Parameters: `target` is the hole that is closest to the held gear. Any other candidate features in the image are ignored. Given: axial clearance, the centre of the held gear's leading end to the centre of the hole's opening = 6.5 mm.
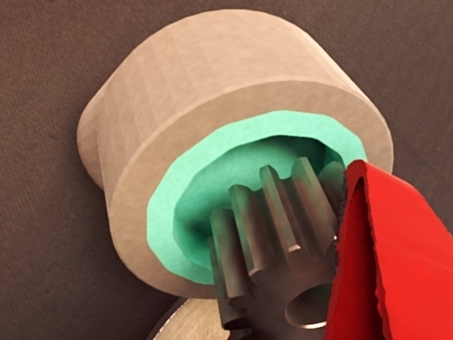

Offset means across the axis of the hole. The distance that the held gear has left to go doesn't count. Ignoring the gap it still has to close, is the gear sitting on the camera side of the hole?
No
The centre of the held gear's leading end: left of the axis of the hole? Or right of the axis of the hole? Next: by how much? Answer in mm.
Right, 4.3 mm
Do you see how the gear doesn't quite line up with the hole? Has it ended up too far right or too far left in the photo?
It's ended up too far right.
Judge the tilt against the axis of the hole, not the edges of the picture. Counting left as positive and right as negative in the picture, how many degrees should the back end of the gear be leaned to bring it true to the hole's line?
-5.3°
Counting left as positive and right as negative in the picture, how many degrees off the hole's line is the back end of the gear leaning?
5.3°
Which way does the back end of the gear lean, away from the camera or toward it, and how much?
Toward the camera, 5.6 degrees.
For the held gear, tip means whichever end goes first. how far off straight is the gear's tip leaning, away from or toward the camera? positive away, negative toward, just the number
+5.6°
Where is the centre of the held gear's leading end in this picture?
(290, 225)
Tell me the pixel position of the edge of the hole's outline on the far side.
(290, 258)
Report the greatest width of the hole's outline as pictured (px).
186 px
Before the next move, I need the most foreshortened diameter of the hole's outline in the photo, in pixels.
124 px
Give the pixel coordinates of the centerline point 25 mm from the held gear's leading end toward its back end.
(320, 305)
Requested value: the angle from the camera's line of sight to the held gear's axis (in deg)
46.7°
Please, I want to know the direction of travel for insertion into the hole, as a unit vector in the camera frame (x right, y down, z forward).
[-0.36, -0.71, 0.61]
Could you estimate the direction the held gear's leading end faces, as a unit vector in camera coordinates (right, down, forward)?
[-0.25, -0.69, 0.68]
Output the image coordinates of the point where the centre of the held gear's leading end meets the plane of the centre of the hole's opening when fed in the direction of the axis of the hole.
(281, 208)
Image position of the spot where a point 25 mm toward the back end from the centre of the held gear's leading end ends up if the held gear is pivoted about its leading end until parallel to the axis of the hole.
(332, 306)
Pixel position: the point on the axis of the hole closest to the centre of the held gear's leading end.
(274, 230)
